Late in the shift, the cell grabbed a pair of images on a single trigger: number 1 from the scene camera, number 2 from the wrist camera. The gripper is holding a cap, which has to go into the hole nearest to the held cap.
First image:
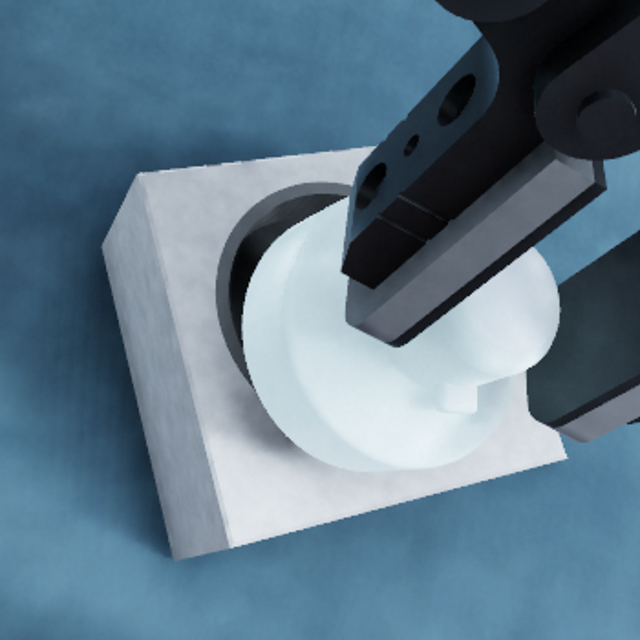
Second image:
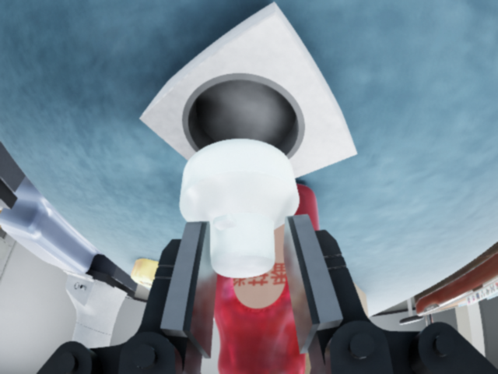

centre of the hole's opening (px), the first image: (344, 304)
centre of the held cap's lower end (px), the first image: (358, 338)
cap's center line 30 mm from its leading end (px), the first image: (479, 303)
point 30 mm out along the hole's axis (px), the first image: (424, 244)
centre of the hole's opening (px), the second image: (242, 130)
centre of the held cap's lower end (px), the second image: (238, 179)
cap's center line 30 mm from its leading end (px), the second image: (242, 253)
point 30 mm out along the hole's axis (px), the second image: (231, 190)
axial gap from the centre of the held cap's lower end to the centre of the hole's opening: 14.8 mm
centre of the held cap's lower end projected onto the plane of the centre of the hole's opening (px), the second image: (242, 153)
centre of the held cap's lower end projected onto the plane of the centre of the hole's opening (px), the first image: (322, 361)

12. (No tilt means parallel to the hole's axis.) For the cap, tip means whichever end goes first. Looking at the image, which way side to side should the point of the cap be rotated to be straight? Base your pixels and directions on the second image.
Right

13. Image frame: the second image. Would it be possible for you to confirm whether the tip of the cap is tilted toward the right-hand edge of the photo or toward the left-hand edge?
It is tilted toward the left-hand edge.

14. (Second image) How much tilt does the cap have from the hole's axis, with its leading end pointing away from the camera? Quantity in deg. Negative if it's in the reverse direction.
-1

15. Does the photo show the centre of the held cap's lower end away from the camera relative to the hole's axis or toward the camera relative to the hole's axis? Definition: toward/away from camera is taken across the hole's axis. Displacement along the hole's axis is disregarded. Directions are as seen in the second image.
away

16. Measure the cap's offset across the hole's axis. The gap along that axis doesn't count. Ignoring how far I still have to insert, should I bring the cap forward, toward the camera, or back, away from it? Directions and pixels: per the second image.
I should bring it forward.

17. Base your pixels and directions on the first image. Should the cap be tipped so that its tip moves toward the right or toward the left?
Its tip should move toward the right.

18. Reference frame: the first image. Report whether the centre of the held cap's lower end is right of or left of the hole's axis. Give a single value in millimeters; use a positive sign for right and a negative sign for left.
-4.8

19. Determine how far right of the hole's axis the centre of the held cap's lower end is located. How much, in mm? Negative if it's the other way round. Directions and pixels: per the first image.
-4.8
